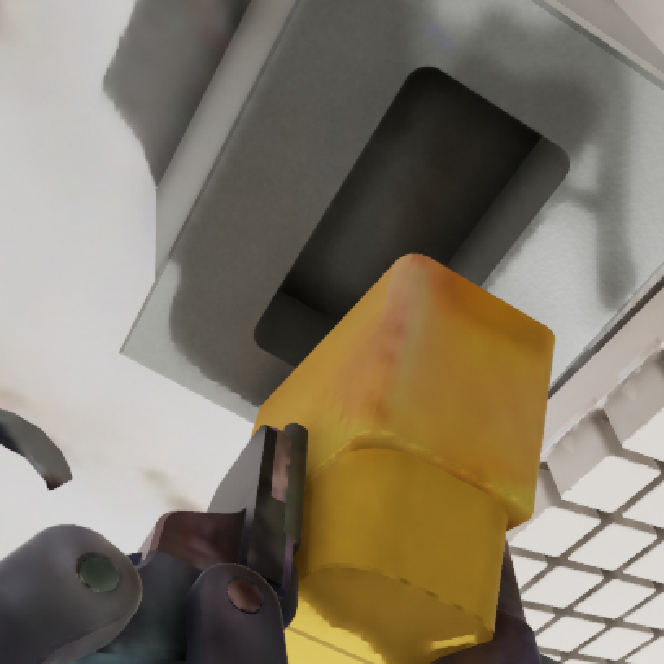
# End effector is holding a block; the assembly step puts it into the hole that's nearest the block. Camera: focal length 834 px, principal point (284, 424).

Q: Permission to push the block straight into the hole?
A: Not yet. Tilt the block's tail end 9° to the right and 20° nearer to the camera, pivoting on its leading end. Shift the block 0.8 mm to the right and 20.5 mm nearer to the camera. Then guide it straight in.
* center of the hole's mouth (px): (398, 258)
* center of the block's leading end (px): (389, 379)
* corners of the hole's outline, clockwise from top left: (419, 56), (579, 159), (381, 414), (246, 340)
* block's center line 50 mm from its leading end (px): (334, 607)
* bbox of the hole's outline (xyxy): [246, 56, 579, 414]
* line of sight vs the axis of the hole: 23°
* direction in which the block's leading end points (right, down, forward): [0.25, -0.79, 0.55]
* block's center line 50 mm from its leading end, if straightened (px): (382, 549)
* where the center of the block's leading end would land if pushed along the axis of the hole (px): (390, 348)
